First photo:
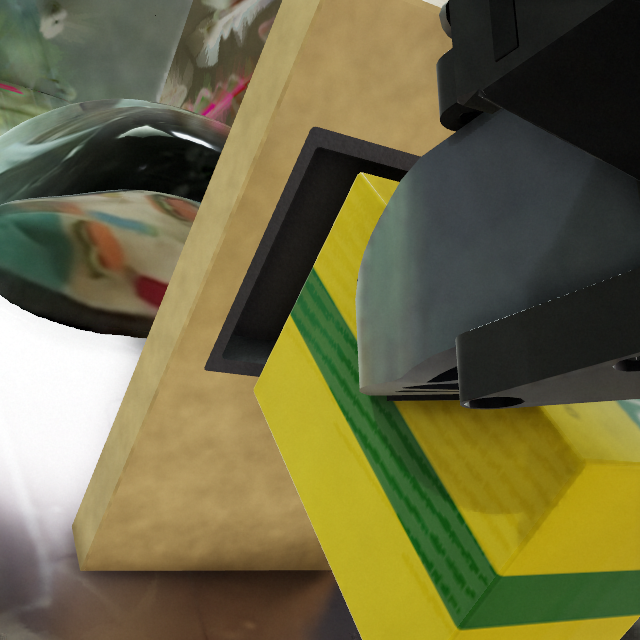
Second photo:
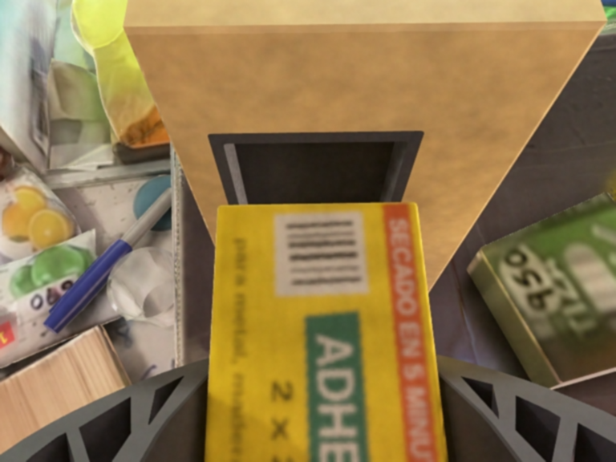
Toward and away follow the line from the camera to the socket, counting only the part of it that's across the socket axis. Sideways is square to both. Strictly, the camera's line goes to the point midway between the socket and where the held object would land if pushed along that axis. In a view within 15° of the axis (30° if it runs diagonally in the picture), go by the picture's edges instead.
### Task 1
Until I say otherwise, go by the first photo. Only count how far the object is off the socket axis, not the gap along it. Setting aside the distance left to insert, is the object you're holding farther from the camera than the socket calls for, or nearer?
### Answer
Nearer

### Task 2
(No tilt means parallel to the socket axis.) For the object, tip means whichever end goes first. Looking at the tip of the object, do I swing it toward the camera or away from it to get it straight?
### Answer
Away

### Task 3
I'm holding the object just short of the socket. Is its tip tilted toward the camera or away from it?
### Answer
Toward the camera.

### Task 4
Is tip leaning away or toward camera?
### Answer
toward

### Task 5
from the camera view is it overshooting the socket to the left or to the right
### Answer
to the right
